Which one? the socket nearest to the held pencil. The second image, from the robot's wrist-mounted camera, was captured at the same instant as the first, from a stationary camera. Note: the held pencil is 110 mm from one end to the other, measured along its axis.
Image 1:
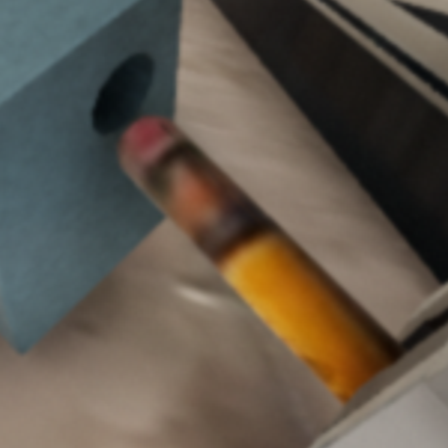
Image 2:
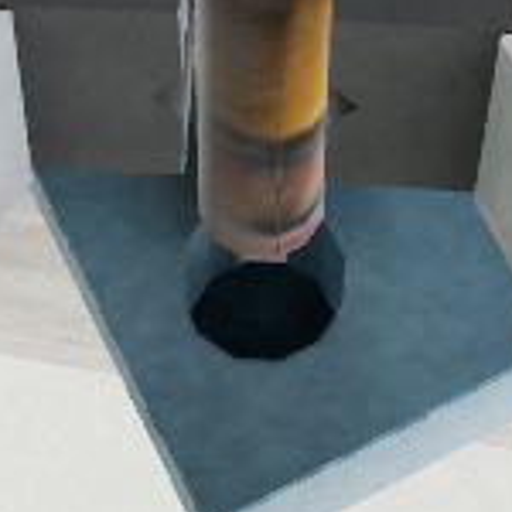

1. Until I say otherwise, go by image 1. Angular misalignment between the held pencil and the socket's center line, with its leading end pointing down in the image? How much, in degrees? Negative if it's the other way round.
-12.2
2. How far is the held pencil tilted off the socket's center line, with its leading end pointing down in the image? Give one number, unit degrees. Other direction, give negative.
-12.2
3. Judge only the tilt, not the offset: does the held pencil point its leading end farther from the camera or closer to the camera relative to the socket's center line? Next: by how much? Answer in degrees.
Closer, 6.0 deg
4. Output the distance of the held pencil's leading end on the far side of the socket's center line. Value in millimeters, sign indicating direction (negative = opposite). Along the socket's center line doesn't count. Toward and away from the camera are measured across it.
2
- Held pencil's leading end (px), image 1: (135, 132)
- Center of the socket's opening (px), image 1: (123, 94)
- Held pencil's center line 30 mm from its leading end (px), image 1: (333, 335)
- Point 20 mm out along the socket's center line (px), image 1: (270, 185)
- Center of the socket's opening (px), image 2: (261, 276)
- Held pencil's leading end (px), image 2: (261, 213)
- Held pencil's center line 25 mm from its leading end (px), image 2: (265, 29)
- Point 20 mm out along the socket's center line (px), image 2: (260, 215)
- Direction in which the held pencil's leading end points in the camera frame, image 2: [-0.02, 0.57, 0.82]
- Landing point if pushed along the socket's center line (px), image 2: (261, 223)
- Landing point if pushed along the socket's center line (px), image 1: (115, 119)
